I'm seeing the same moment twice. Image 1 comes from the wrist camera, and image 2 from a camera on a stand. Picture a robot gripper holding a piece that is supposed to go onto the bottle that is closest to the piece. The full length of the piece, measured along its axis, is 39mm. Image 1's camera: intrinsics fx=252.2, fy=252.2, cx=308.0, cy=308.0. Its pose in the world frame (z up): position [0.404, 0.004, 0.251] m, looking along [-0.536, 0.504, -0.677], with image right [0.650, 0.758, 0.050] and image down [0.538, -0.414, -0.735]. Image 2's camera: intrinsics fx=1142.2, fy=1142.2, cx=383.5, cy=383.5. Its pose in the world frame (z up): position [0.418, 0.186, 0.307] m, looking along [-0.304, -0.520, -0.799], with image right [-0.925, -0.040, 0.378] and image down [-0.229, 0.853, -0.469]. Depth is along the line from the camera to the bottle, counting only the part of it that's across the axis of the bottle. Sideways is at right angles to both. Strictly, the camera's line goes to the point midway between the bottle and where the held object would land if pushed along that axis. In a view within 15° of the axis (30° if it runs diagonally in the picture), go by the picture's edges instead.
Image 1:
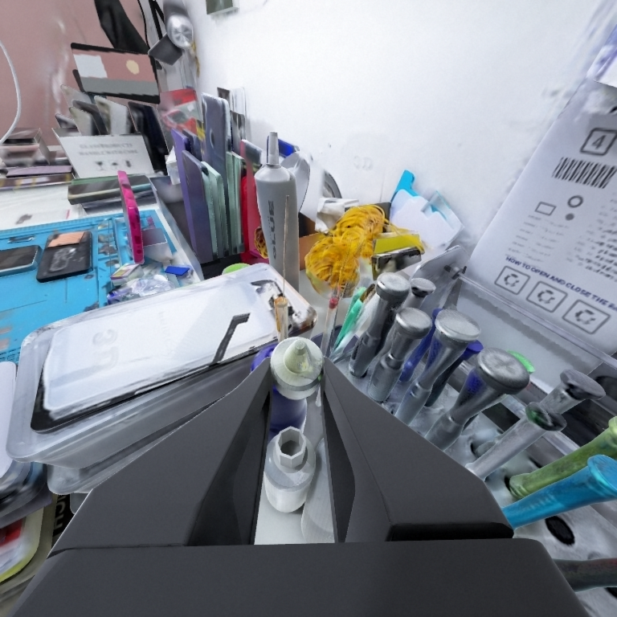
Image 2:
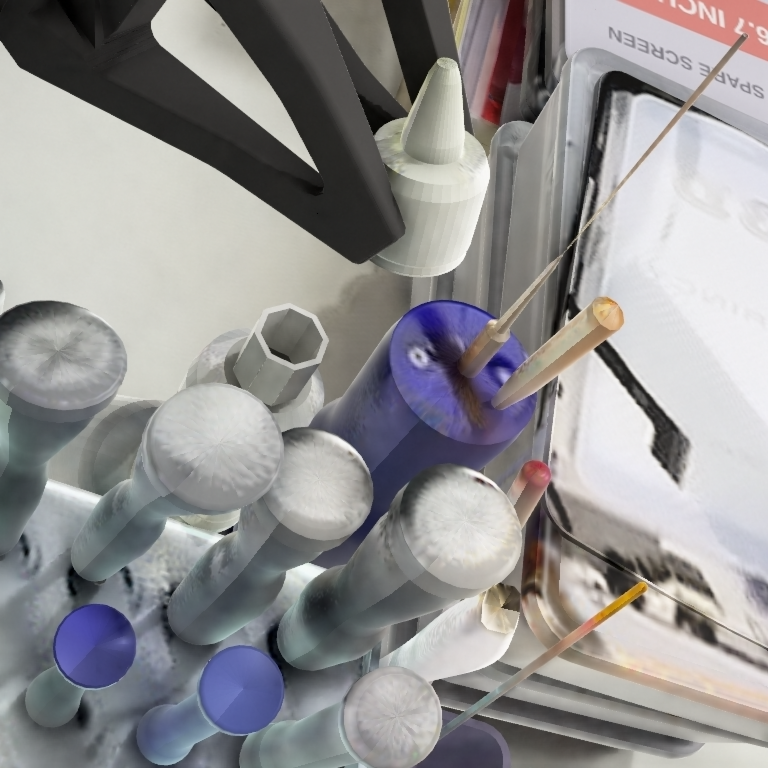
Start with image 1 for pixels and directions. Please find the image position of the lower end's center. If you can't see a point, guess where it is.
[295, 375]
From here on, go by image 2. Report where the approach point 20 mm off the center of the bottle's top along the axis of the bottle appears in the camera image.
[320, 289]
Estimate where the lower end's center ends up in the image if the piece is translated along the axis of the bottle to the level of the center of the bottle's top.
[316, 371]
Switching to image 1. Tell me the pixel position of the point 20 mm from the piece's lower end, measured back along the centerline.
[296, 361]
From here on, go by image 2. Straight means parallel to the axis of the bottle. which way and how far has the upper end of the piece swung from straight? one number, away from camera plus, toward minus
+4.4°
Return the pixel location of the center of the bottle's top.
[292, 335]
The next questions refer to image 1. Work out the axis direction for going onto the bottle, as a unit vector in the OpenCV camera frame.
[-0.05, 0.73, 0.68]
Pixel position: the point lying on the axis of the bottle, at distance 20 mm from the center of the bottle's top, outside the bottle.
[290, 428]
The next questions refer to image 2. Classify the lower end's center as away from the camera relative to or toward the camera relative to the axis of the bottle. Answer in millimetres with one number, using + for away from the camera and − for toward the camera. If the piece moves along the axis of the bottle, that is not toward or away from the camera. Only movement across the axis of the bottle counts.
-4.8
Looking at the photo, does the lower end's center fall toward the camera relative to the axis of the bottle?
Yes
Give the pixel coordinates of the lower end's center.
[409, 237]
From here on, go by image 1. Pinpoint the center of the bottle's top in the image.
[290, 442]
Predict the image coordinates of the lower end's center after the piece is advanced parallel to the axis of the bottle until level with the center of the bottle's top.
[294, 424]
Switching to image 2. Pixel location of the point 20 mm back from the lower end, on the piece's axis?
[430, 154]
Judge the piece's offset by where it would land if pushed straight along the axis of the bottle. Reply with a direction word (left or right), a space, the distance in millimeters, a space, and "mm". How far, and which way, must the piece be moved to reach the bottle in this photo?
left 9.3 mm
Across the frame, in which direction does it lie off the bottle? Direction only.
right
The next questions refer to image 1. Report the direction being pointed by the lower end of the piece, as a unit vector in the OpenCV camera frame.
[-0.06, 0.51, 0.86]
